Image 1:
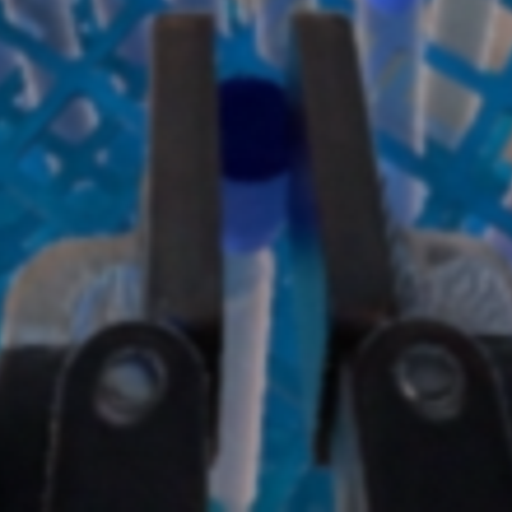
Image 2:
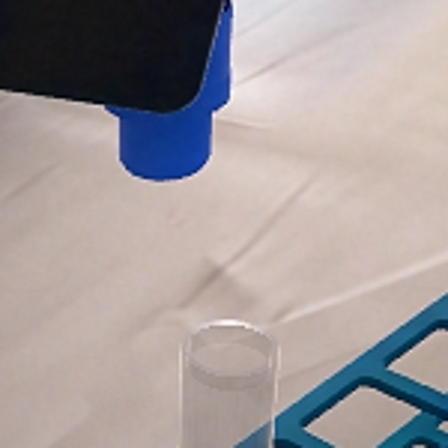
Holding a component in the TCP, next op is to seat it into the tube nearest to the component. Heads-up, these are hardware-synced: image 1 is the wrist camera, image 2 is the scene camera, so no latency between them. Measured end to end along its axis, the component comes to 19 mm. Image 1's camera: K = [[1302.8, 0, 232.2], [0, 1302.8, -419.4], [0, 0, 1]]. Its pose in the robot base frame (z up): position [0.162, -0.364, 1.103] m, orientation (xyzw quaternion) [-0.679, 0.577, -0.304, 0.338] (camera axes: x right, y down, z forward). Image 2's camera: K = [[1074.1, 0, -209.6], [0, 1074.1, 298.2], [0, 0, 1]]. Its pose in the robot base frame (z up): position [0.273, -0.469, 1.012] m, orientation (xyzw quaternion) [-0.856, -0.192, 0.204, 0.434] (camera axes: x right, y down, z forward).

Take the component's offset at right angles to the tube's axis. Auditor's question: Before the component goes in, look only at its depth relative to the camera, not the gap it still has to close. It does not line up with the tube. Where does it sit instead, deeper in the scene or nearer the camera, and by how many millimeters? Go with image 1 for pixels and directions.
Nearer the camera, 7.8 mm
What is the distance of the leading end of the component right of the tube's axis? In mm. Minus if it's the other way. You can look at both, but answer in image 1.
1.4
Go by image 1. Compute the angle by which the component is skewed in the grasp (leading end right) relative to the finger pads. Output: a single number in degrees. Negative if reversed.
1
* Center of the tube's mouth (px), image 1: (229, 262)
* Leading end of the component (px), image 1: (242, 216)
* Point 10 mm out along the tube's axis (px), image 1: (231, 224)
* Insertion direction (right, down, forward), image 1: [-0.02, 0.81, 0.59]
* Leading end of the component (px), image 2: (164, 162)
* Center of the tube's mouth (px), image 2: (229, 347)
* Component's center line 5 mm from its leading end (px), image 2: (164, 123)
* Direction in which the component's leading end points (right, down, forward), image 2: [0.18, 0.82, 0.55]
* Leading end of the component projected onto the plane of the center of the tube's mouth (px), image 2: (163, 347)
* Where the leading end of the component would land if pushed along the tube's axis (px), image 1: (237, 323)
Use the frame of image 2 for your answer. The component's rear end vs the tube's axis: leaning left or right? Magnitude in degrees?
0 degrees
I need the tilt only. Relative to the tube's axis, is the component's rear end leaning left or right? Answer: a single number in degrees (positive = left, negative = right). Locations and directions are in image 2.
0
